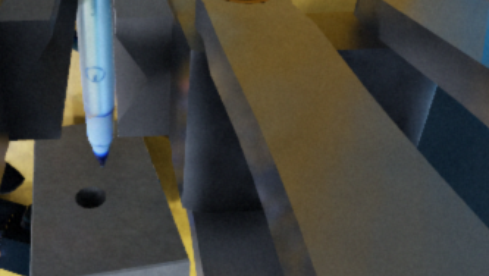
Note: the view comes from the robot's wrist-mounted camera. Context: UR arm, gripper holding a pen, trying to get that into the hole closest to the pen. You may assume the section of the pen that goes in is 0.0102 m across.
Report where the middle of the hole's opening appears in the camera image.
(90,197)
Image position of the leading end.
(102,166)
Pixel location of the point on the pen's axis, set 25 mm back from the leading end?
(100,114)
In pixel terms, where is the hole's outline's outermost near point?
(91,208)
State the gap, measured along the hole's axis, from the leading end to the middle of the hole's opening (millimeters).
12.0
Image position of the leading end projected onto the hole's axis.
(89,169)
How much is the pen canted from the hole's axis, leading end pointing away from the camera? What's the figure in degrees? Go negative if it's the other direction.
14
